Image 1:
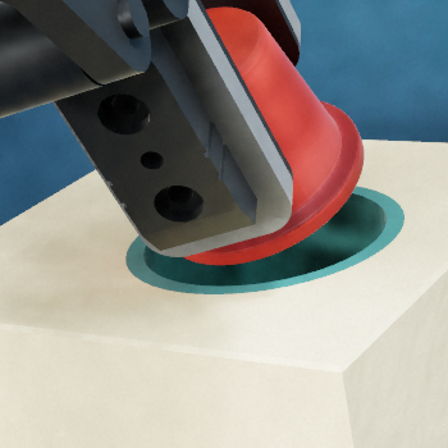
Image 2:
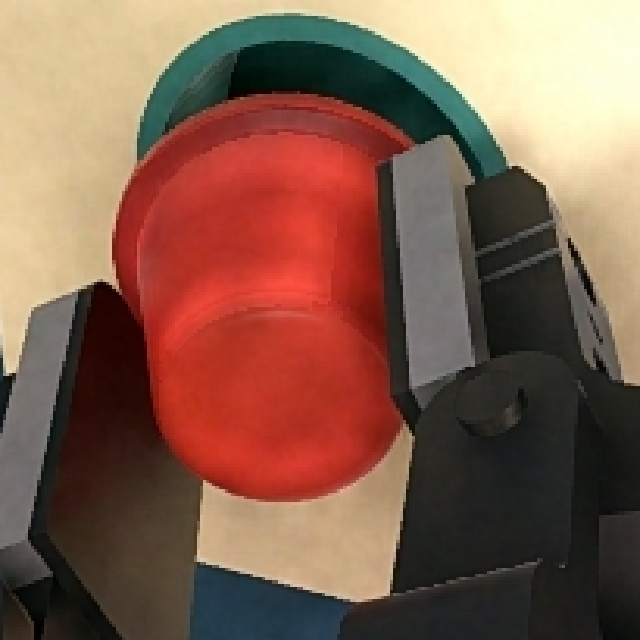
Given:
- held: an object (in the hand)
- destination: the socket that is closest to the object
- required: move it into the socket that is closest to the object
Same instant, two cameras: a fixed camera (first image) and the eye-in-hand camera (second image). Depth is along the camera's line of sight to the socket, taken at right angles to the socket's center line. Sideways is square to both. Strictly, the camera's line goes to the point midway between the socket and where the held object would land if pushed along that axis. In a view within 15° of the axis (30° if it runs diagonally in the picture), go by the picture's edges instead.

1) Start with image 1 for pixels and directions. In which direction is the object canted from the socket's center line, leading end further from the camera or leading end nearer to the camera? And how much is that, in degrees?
19° further
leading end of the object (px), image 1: [260, 184]
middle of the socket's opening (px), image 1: [264, 234]
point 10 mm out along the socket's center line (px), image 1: [254, 173]
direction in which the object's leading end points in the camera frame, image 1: [0.36, 0.71, 0.60]
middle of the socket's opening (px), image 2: [323, 213]
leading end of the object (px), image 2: [286, 246]
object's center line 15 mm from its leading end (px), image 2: [282, 333]
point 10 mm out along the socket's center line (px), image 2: [281, 260]
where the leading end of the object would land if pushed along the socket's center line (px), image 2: [321, 208]
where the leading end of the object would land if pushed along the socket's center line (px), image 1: [268, 234]
